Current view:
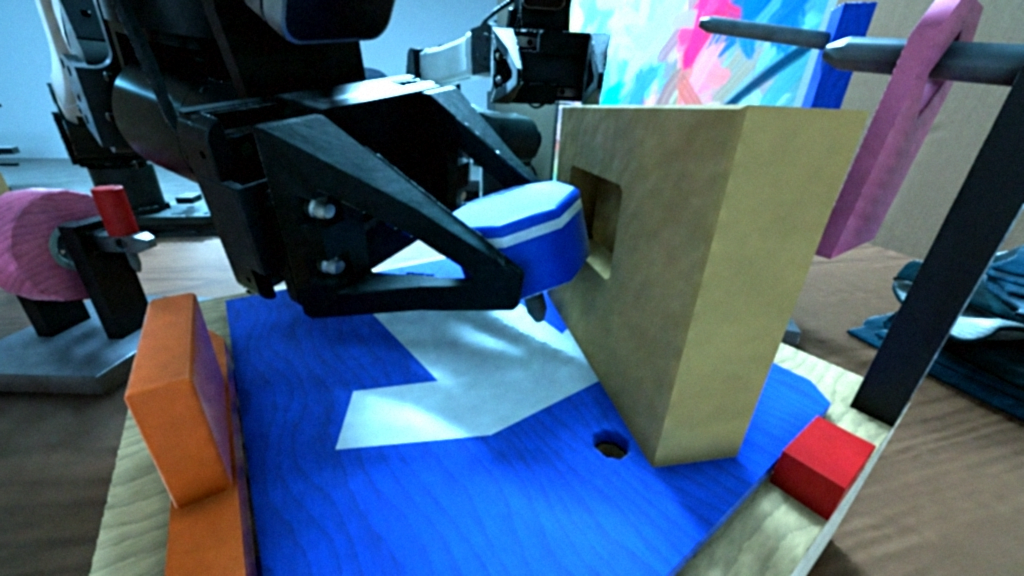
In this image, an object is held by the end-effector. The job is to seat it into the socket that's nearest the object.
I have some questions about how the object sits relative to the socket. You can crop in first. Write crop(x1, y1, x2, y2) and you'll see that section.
crop(510, 120, 700, 310)
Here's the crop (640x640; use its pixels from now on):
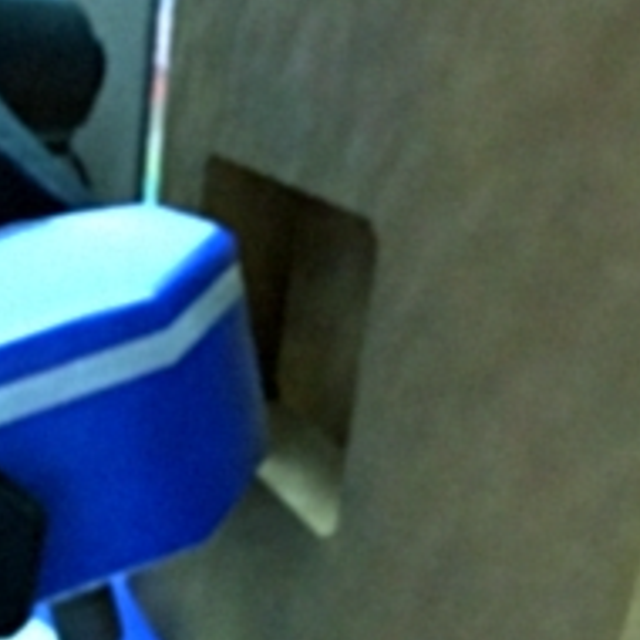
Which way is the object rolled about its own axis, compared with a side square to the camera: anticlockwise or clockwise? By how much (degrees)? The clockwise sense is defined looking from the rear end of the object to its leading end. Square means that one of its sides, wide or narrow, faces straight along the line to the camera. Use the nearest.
clockwise, 19°
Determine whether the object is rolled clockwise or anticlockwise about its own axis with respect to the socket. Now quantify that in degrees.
anticlockwise, 2°
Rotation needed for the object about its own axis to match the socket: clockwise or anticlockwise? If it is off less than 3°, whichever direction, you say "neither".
neither
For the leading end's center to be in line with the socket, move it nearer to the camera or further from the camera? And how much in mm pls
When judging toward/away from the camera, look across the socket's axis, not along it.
0 mm
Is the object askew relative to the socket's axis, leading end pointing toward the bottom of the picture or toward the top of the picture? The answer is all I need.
up
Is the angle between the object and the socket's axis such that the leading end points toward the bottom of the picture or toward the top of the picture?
up
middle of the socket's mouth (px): (261, 326)
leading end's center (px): (216, 330)
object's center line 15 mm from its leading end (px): (87, 375)
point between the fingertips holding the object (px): (121, 448)
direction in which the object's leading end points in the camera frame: [0.93, -0.34, 0.14]
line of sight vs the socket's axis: 69°
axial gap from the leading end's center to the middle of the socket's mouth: 5 mm
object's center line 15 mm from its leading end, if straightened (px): (80, 331)
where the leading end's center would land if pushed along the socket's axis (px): (261, 329)
